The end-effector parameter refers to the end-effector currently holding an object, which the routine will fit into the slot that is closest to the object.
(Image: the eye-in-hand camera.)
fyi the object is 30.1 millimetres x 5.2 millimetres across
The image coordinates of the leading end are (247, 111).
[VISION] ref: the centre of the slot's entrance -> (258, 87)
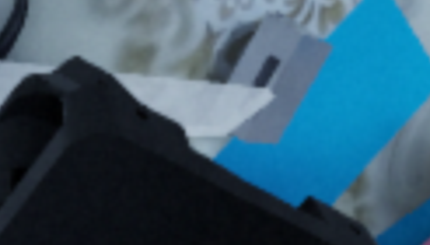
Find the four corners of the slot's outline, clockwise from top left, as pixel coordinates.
(269, 53), (281, 60), (246, 120), (235, 112)

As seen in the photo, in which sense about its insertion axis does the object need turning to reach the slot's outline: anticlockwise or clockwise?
anticlockwise

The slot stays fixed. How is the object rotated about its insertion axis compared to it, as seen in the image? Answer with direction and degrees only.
clockwise 23 degrees

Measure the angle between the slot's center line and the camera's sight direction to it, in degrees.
27°

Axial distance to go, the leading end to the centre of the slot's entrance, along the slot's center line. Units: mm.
Hard to tell from this far: probably 0 to 8 mm. A closer look would help.

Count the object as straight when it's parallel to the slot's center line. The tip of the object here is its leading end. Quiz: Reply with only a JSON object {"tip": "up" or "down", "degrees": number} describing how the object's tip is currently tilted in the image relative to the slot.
{"tip": "up", "degrees": 3}

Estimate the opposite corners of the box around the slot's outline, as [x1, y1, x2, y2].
[235, 53, 281, 120]

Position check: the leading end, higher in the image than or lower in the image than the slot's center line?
Lower

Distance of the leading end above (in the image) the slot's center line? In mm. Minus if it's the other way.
-11.9

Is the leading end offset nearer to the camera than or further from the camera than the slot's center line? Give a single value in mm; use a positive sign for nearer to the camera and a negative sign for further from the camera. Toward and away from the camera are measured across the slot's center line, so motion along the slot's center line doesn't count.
-2.1

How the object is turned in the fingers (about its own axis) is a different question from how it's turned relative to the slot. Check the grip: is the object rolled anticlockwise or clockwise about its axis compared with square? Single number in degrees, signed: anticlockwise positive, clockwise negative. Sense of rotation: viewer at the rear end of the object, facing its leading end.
-13

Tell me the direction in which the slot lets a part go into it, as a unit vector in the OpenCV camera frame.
[0.50, 0.20, 0.84]

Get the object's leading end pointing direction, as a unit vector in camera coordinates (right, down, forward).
[0.46, 0.15, 0.87]

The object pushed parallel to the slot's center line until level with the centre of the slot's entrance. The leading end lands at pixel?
(249, 112)

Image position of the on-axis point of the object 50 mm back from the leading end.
(193, 110)

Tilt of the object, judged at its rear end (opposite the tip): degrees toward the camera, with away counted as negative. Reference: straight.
3°

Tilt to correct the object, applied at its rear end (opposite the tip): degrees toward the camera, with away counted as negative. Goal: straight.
-3°

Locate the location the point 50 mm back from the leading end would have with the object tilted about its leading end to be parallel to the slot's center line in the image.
(188, 103)
